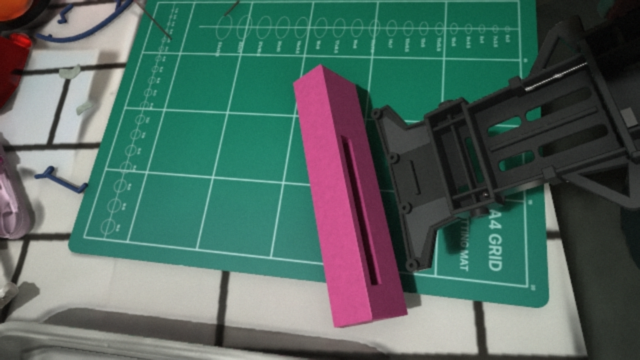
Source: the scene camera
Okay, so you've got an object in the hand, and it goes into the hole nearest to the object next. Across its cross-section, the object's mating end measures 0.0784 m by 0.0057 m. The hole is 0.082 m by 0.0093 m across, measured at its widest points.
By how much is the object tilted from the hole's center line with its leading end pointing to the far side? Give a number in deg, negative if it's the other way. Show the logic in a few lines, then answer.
If it were straight, the object would be seen about 64° from end-on
It's seen about 64° from end-on
Its back end leans 64 - 64 = 0°
Final answer: 0
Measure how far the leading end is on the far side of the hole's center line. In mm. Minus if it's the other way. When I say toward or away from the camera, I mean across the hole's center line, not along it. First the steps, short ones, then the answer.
Leading end at (390, 187), hole at (360, 206)
Gap along the axis ≈ 27.5 mm
Pushed straight in, it lands at (343, 206)
Its miss has a component of 15.2 px to the near side
Scale that way ≈ 1.05 px/mm
Offset = 15.2 / 1.05 = 14.5 mm
Final answer: -14.5
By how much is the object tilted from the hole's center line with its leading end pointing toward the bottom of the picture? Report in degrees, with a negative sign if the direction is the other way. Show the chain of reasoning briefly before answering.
Leading end at (390, 187)
50 mm back along its center line: (499, 145)
If it were straight, that would be at (498, 143)
The difference has a component of 2.4 px toward the bottom of the picture
At about 2.58 px/mm, that's 2.4 / 2.58 = 0.9 mm
Its back end leans asin(0.9 / 50) = 1° that way, so its leading end points toward the top of the picture
Final answer: -1
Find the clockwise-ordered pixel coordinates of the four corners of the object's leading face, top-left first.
(370, 111), (376, 114), (413, 272), (407, 272)
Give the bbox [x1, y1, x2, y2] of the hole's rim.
[340, 134, 381, 285]
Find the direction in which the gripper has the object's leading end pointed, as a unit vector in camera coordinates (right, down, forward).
[-0.75, 0.34, 0.57]
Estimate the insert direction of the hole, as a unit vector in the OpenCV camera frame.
[-0.74, 0.35, 0.57]
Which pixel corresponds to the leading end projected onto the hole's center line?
(405, 188)
